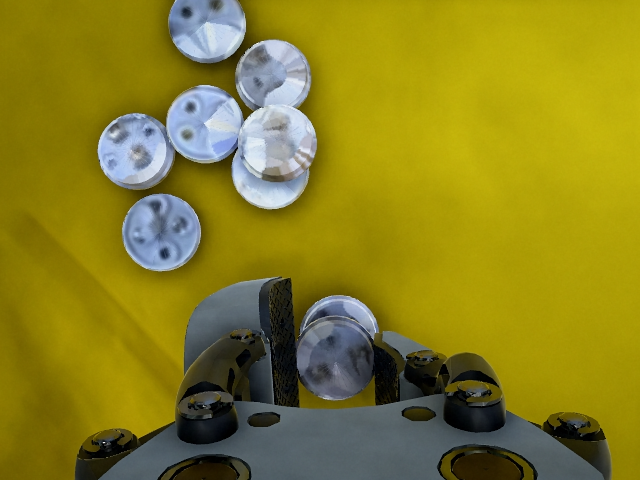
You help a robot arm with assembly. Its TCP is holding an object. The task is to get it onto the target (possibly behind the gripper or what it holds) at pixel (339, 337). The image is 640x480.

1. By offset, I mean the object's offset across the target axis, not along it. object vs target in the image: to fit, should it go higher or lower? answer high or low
high
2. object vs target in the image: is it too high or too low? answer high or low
low
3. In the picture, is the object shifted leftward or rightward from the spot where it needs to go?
It's shifted leftward.
